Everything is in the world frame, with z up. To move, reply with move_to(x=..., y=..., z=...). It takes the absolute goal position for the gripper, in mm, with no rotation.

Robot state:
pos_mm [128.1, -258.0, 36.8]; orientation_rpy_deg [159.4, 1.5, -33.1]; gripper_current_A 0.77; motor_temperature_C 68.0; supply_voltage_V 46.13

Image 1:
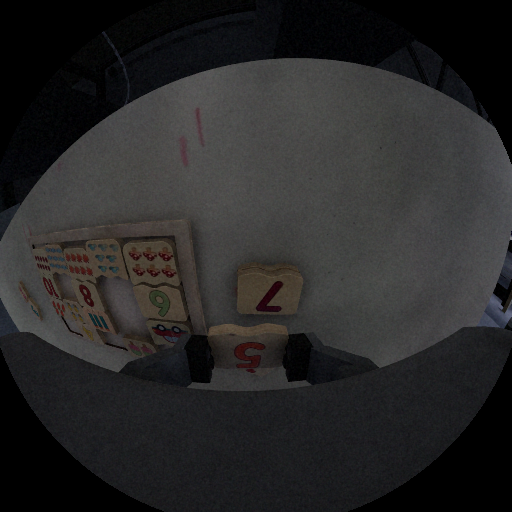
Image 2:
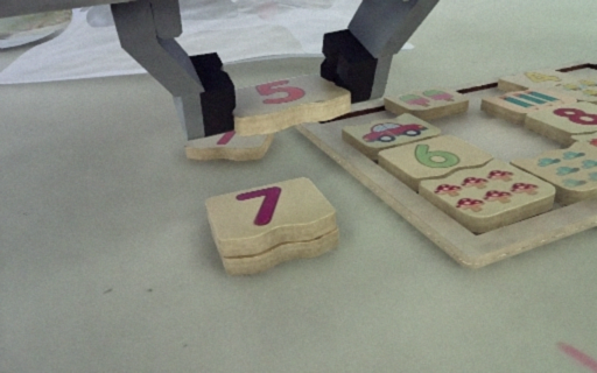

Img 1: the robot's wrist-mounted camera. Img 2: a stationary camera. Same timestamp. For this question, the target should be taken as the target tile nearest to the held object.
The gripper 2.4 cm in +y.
move_to(x=128.1, y=-234.0, z=36.8)
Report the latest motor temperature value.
68.0 C
